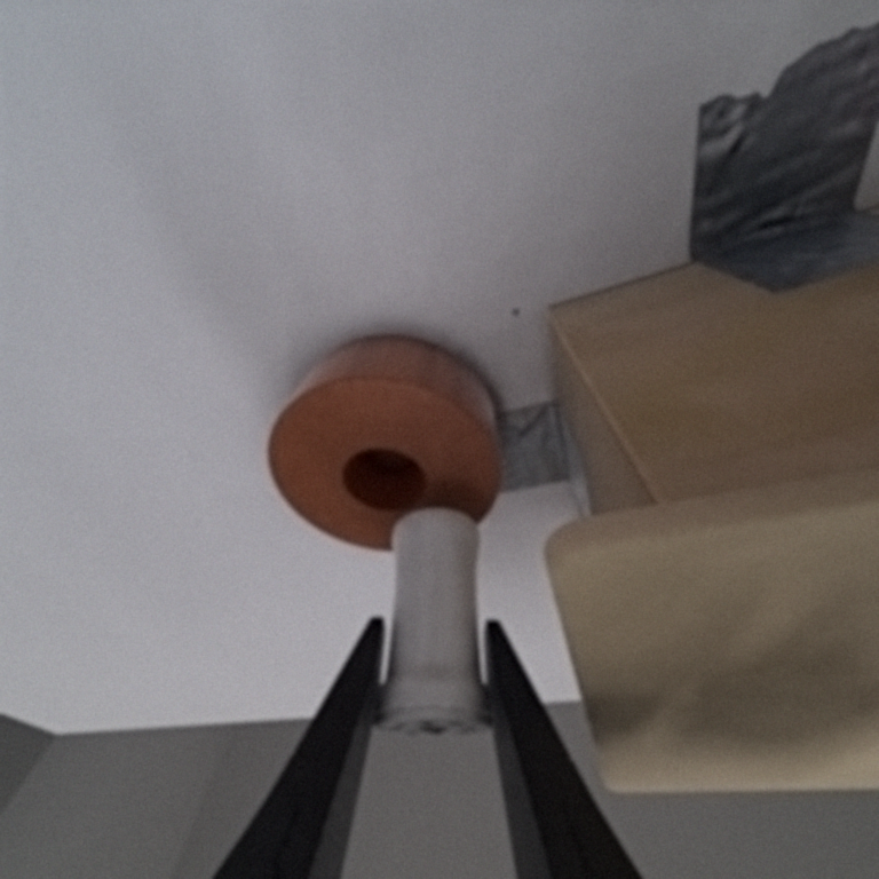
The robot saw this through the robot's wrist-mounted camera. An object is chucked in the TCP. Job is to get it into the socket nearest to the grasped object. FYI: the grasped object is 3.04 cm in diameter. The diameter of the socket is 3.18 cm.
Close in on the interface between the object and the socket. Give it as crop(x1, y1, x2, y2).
crop(140, 370, 640, 870)
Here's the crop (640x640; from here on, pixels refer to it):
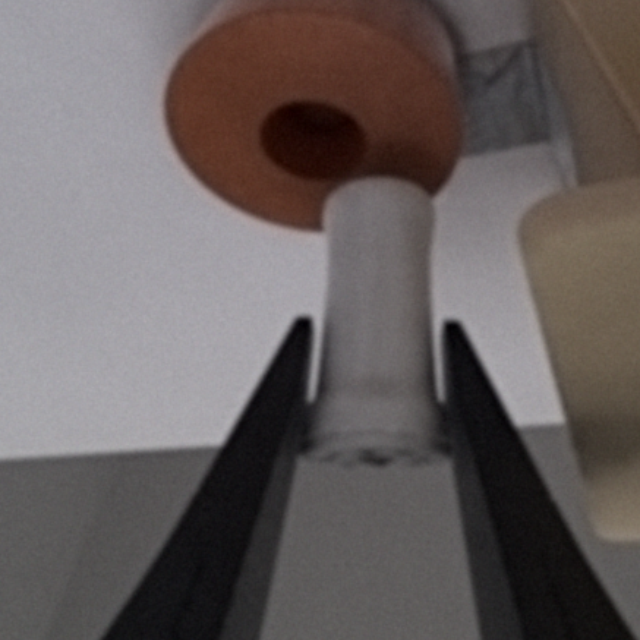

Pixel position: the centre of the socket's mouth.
(313, 143)

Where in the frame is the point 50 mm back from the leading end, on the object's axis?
(375, 425)

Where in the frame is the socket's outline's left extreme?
(258, 135)

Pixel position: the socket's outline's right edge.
(367, 150)

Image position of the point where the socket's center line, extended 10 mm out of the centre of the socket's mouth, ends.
(307, 168)

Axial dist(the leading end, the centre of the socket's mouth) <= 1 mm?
No

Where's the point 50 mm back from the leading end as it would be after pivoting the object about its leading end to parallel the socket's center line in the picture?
(367, 414)

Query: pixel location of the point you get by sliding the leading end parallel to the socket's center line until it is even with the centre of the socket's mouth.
(382, 167)

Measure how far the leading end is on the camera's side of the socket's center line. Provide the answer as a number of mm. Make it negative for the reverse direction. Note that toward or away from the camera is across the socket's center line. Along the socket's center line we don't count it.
-6

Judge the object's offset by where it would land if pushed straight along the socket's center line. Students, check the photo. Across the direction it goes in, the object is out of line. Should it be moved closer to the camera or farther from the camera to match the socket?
Closer

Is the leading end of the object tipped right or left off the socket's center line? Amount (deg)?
Left, 3°

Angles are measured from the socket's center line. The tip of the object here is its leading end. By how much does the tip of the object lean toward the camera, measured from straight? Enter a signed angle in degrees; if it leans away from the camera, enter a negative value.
8°

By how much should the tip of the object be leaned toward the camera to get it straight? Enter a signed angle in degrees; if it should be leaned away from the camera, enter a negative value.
-8°
